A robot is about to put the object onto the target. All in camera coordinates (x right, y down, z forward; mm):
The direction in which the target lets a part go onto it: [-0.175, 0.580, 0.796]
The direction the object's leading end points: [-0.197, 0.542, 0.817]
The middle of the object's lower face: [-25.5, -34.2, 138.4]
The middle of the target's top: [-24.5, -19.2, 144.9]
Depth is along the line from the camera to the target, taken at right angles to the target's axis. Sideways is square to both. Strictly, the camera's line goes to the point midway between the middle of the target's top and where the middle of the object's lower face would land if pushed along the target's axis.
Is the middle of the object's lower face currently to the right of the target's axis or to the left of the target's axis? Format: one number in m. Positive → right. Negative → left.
-0.0029

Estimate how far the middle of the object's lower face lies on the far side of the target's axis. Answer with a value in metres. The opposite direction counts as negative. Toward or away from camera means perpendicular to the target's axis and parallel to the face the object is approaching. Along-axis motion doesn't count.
0.0085

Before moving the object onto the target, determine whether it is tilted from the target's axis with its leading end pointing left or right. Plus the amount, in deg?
left, 1°
